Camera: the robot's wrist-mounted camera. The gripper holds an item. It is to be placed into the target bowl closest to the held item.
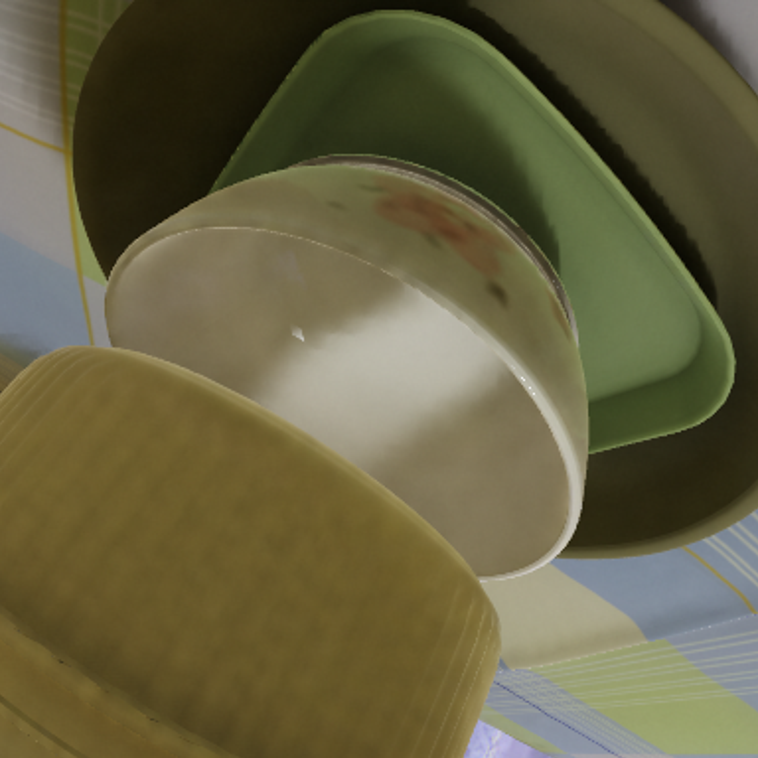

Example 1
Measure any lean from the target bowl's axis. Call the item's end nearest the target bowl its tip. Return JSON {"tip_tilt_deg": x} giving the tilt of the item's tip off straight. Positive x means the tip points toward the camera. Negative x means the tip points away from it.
{"tip_tilt_deg": 11}
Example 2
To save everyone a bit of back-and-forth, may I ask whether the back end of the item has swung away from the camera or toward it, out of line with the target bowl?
Away
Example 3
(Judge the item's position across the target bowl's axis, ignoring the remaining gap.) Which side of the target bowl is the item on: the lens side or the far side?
the lens side
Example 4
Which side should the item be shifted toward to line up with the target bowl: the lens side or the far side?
the far side
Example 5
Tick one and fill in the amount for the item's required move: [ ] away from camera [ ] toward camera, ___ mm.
Away from camera, 15 mm
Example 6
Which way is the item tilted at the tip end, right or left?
Right
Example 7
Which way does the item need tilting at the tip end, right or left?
Left
